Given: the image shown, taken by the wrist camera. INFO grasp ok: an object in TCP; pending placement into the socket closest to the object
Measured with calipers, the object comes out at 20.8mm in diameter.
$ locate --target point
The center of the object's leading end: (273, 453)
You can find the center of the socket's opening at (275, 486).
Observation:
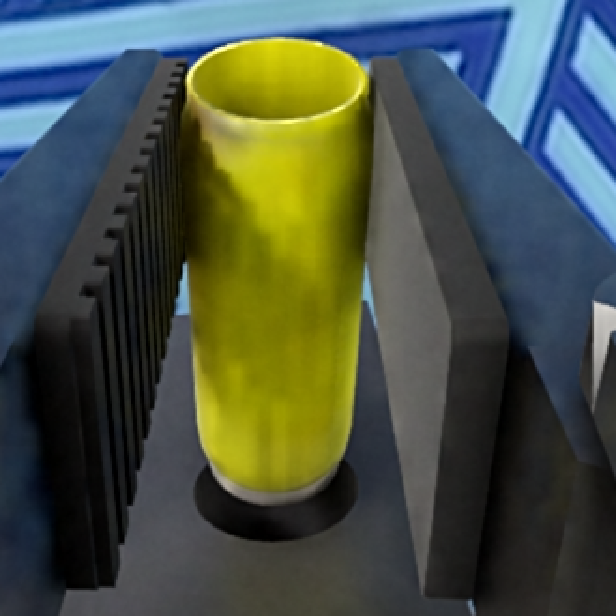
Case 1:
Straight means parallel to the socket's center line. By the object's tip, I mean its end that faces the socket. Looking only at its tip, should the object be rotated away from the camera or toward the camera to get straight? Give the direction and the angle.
Toward the camera, 14°
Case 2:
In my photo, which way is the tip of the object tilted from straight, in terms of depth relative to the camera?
Away from the camera
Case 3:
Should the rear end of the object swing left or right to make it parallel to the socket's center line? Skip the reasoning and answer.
Left
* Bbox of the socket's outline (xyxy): [193, 439, 358, 542]
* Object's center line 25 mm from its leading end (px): (275, 319)
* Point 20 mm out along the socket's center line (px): (268, 366)
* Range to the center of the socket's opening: 14.0 cm
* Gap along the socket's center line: 5.6 mm
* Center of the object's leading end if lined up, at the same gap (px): (273, 454)
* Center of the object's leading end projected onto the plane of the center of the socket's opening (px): (275, 485)
